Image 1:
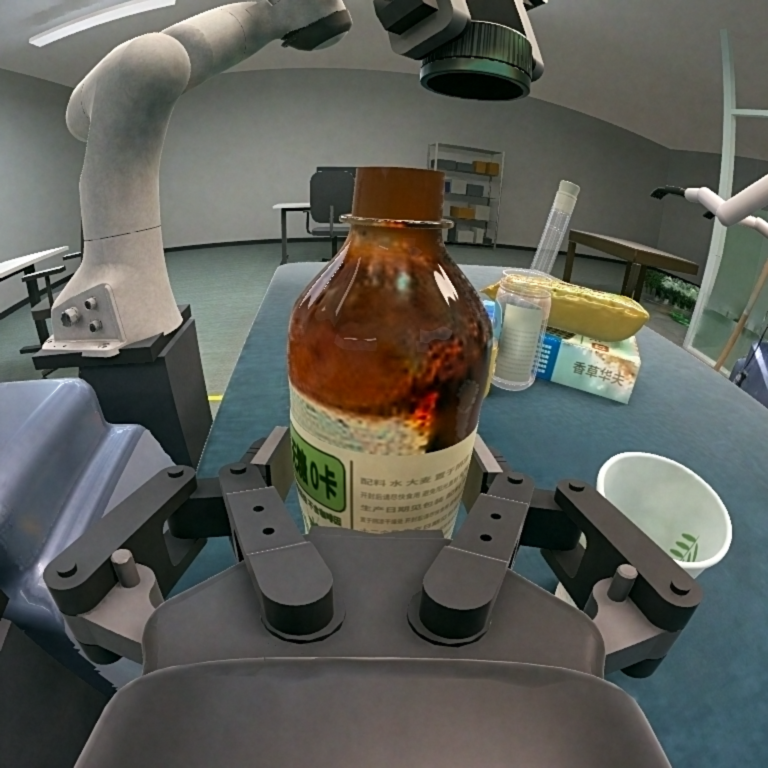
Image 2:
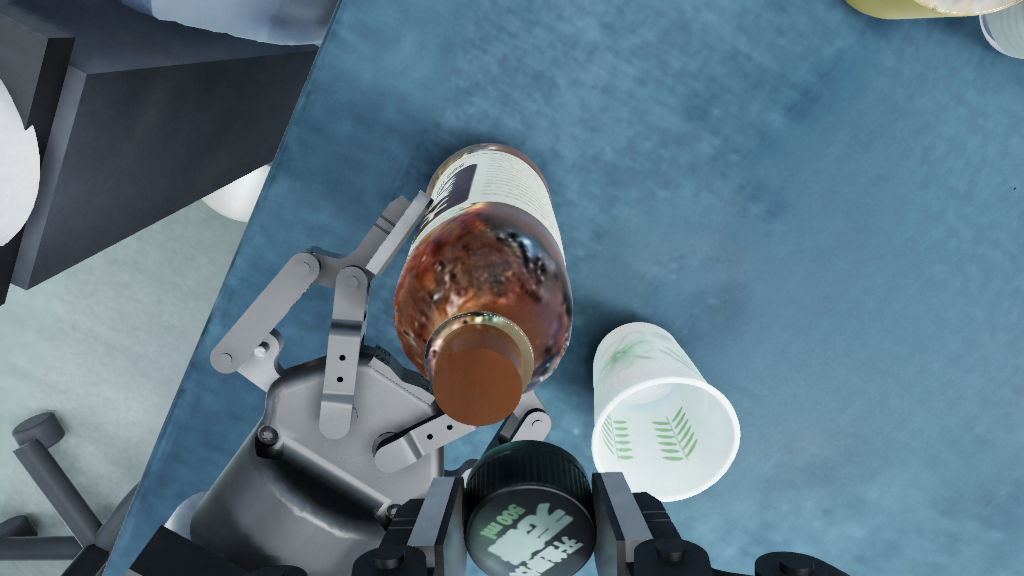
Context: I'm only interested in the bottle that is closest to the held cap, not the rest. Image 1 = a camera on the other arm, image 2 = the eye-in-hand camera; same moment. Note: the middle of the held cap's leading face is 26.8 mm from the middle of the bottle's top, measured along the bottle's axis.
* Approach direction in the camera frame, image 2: [0.02, -0.37, 0.93]
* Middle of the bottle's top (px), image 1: (400, 169)
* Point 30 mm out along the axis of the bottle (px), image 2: (468, 454)
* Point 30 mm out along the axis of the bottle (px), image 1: (405, 72)
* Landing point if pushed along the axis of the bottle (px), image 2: (527, 428)
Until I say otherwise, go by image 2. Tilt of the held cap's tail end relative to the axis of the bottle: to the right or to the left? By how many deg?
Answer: Right, 1 degree
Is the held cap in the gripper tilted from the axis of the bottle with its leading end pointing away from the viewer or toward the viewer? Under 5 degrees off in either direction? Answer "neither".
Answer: neither
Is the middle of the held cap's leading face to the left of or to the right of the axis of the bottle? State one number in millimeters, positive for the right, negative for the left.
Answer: 15
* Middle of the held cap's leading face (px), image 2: (527, 491)
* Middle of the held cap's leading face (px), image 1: (475, 87)
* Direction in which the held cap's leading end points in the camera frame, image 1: [-0.05, 0.88, 0.47]
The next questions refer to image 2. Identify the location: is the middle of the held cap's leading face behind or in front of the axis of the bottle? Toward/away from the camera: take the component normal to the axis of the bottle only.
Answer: Behind
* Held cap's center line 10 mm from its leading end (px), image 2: (528, 520)
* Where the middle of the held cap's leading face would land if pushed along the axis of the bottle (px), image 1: (469, 175)
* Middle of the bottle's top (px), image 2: (477, 388)
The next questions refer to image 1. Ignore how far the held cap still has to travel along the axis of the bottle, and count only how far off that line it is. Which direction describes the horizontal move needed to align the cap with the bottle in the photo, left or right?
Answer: Left
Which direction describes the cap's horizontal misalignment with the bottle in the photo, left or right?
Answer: Right
